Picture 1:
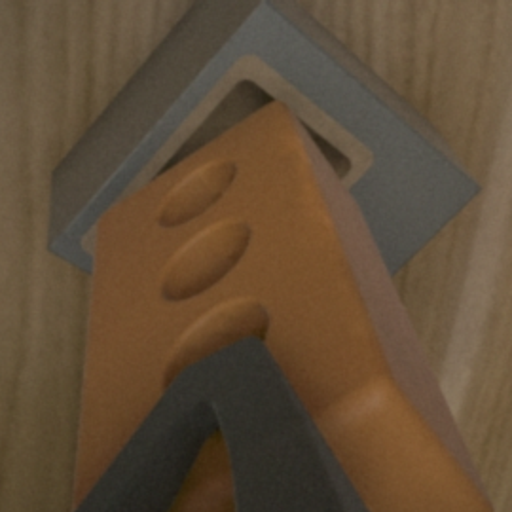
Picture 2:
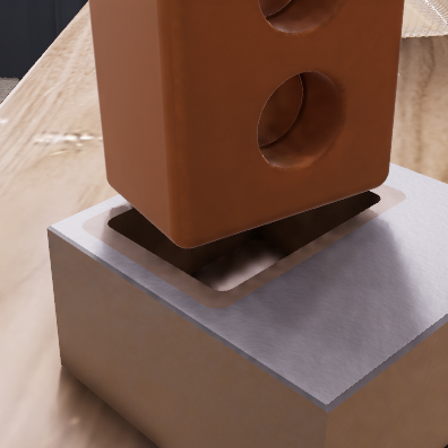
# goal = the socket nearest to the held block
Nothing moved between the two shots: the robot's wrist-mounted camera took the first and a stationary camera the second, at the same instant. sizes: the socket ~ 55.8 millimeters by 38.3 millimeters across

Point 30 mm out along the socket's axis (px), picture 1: x=247, y=264

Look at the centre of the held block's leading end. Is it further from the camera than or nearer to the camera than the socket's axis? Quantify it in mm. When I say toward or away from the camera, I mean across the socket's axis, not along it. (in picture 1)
0.6 mm nearer
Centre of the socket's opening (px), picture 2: x=244, y=210
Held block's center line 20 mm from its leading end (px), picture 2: x=242, y=108
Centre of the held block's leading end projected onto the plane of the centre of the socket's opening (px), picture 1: x=227, y=199
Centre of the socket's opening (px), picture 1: x=229, y=201
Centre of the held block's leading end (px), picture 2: x=243, y=188
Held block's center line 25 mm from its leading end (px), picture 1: x=239, y=261
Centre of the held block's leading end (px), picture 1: x=230, y=210
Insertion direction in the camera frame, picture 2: [0.06, 0.85, 0.53]

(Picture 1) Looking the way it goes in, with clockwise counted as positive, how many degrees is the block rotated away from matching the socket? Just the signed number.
+14.7

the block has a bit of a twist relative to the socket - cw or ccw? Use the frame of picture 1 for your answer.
cw
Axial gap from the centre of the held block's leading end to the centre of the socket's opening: 5.5 mm
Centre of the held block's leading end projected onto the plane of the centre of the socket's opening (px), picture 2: x=242, y=209

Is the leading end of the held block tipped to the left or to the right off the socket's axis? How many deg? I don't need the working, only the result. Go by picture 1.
2.3 deg right

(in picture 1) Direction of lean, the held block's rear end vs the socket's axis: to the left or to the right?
Left

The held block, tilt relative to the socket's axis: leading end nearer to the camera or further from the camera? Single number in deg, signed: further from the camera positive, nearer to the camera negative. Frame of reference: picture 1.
+2.7
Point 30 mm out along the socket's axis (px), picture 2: x=250, y=91
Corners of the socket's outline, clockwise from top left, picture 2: x=102, y=222, x=261, y=146, x=386, y=197, x=221, y=294

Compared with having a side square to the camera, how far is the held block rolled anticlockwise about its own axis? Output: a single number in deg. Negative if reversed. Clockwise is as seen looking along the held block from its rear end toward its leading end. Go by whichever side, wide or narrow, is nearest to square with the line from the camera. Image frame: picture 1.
+26.0
